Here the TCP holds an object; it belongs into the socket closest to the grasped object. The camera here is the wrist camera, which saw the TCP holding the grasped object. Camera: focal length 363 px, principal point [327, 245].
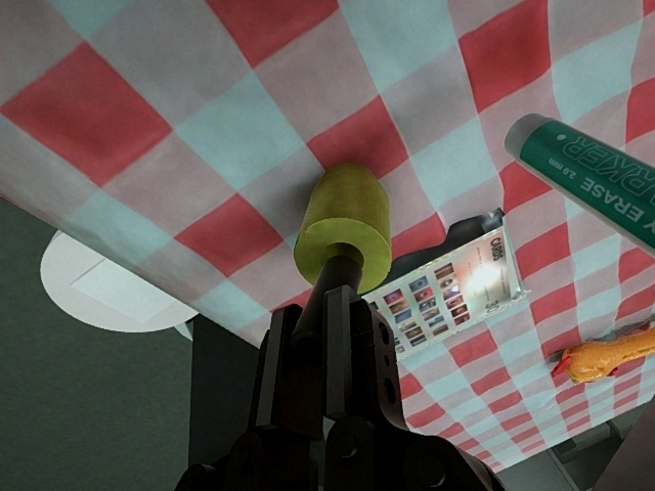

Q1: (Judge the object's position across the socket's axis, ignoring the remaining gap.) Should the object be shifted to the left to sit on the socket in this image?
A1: Yes
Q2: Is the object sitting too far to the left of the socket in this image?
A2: No
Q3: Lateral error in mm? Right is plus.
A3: 1 mm
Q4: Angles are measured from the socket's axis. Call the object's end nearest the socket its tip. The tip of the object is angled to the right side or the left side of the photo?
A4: It is angled to the right side.
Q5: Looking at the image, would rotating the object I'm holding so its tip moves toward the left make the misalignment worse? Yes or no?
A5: No
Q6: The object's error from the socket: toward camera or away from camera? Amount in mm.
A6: Toward camera, 4 mm.
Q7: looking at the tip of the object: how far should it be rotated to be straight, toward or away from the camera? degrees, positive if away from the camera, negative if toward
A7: -7°
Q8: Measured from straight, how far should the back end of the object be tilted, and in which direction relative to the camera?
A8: 7°, away from the camera
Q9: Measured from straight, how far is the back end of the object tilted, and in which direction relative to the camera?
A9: 7°, toward the camera
